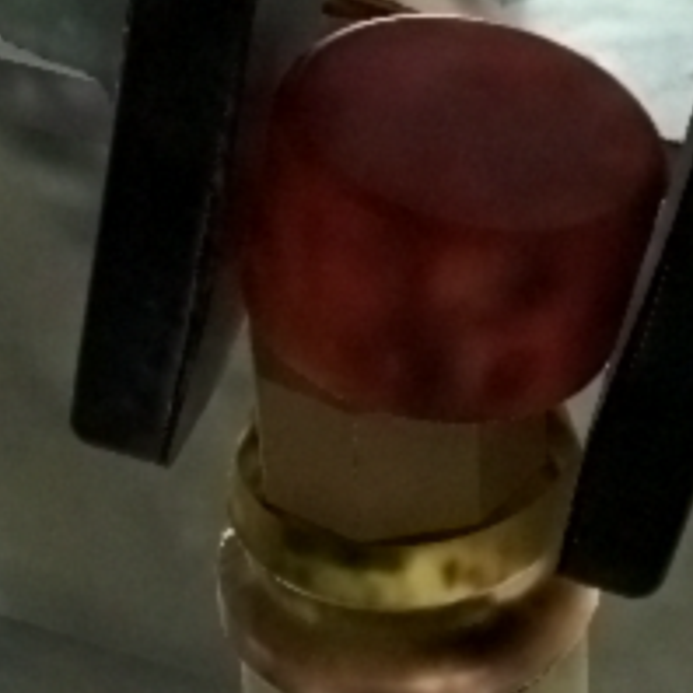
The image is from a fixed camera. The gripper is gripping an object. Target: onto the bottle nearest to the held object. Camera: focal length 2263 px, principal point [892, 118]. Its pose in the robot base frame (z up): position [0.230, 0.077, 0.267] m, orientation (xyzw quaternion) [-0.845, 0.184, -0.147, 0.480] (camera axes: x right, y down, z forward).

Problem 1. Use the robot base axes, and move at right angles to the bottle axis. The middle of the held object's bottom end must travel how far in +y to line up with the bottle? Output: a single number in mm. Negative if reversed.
+2.8

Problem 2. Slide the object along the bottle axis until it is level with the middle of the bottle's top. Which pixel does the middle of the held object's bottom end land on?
[435, 341]

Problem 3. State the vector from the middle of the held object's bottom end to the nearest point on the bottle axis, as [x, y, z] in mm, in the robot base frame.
[-1.7, 2.8, 0.0]

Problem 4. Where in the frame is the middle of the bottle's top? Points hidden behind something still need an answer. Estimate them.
[397, 324]

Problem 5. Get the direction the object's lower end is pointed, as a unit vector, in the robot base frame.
[-0.17, 0.14, -0.97]

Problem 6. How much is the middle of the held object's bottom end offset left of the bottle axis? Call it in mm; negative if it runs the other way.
-2.3

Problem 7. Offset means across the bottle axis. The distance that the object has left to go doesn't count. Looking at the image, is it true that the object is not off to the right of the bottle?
No

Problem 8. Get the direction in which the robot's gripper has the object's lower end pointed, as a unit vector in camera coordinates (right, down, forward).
[-0.29, 0.81, 0.52]

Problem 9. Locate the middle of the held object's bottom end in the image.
[433, 293]

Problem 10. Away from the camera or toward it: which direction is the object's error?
Toward the camera.

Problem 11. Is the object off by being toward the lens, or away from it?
Toward the lens, 2.2 mm.

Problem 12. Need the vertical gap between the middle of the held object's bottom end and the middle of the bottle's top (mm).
3.8 mm

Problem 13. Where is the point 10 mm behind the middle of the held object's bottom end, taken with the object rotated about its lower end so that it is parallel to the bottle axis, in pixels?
[428, 159]

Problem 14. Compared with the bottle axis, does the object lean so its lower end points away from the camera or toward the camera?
Away

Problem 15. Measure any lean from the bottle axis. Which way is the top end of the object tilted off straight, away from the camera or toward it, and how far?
Toward the camera, 5 degrees

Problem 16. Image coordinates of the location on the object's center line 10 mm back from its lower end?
[463, 168]
